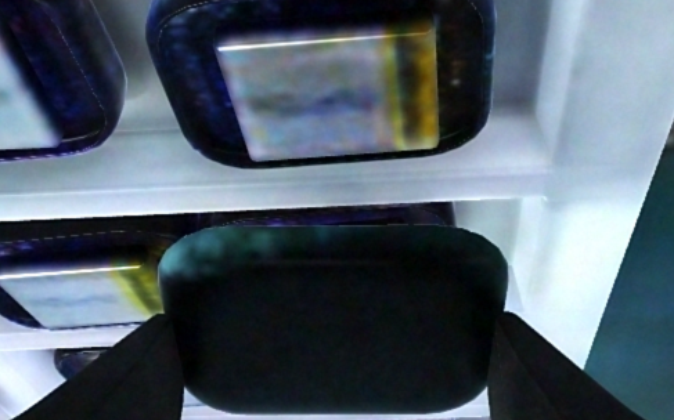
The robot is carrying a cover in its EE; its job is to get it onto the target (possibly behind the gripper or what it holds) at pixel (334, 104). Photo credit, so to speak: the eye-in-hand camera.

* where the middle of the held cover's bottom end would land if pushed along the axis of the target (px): [333, 181]
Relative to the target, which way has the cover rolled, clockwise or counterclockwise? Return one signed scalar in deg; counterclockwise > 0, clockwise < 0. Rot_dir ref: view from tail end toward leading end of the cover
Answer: -6
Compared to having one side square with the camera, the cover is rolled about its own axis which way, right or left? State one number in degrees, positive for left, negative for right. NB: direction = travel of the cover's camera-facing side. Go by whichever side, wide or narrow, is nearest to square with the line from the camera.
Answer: 2
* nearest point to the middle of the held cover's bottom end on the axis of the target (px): [336, 253]
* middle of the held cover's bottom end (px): [334, 322]
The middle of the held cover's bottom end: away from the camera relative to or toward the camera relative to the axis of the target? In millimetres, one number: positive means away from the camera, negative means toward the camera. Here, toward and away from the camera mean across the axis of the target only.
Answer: 19
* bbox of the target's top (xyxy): [209, 28, 440, 167]
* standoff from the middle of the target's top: 23 mm
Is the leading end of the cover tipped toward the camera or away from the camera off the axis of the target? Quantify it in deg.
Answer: away, 13 degrees
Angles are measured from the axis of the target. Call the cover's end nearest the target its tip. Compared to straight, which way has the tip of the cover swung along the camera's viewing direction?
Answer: Away from the camera
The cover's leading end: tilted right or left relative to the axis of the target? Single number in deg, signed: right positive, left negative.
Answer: 1
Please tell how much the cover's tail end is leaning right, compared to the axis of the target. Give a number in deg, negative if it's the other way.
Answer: -1
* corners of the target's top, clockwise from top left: [209, 48], [436, 28], [440, 152], [249, 167]
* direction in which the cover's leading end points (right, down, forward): [0.00, -0.58, 0.82]
